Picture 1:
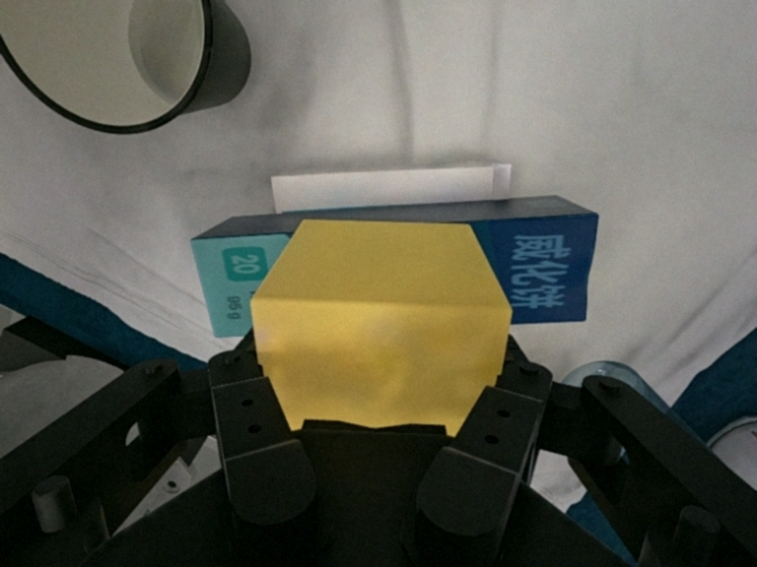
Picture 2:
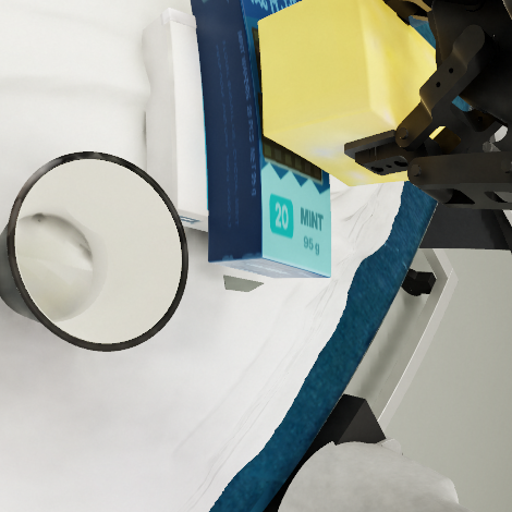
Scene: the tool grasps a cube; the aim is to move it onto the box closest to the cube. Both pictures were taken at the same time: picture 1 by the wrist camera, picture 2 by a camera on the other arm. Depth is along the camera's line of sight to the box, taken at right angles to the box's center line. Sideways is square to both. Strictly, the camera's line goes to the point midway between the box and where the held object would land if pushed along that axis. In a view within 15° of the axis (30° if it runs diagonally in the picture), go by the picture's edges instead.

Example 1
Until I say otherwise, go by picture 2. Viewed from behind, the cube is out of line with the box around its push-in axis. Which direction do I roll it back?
Counterclockwise

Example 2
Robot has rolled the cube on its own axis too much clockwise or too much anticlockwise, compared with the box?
clockwise

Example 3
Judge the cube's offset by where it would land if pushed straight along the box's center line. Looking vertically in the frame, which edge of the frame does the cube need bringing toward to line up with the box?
The top edge

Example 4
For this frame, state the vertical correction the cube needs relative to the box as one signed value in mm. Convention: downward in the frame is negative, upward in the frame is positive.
+3.8 mm

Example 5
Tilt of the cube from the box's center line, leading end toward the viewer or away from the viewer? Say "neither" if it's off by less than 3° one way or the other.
Toward

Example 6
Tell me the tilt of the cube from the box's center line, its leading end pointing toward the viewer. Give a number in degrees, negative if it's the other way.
4.3

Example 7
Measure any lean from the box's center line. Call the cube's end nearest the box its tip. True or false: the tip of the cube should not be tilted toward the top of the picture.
True
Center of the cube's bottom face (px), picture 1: [383, 294]
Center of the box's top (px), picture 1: [390, 281]
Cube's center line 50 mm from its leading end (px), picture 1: [380, 362]
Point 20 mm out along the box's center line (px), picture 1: [389, 298]
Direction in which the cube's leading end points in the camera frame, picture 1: [0.03, -0.44, 0.90]
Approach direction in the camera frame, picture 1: [0.05, -0.37, 0.93]
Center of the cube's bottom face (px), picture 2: [307, 104]
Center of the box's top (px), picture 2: [291, 102]
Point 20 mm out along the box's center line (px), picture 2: [315, 93]
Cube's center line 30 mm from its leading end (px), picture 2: [348, 92]
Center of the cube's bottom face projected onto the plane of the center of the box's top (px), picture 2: [295, 108]
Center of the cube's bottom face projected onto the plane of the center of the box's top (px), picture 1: [384, 286]
